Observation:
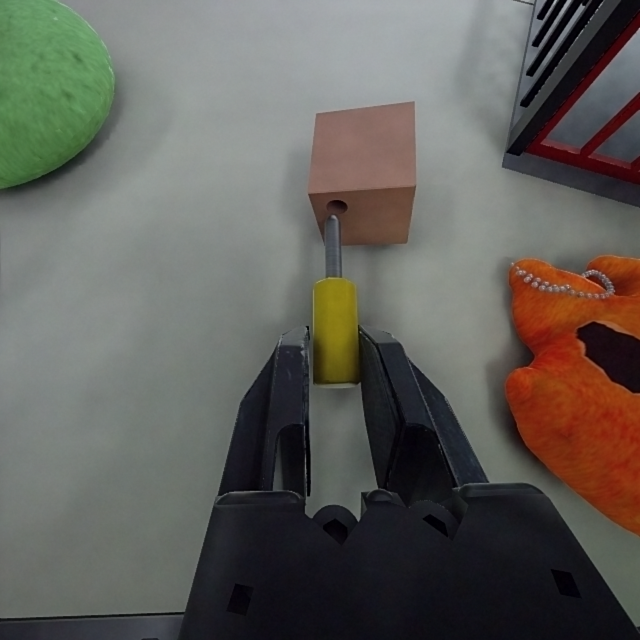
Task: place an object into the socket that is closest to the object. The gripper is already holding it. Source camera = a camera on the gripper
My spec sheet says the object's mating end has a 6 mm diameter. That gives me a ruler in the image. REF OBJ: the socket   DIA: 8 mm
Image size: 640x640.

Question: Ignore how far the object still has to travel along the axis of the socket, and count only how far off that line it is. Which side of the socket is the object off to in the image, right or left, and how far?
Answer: Left, 1.3 mm
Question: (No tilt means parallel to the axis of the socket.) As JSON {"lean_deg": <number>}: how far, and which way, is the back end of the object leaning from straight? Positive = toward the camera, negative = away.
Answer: {"lean_deg": 2}
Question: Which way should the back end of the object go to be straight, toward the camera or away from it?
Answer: Away from the camera, by 2°.
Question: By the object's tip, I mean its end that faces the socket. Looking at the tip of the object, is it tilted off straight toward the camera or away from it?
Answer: Away
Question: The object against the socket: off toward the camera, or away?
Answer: away
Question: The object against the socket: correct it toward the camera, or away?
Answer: toward the camera
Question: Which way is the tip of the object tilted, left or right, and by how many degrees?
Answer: Left, 5 degrees
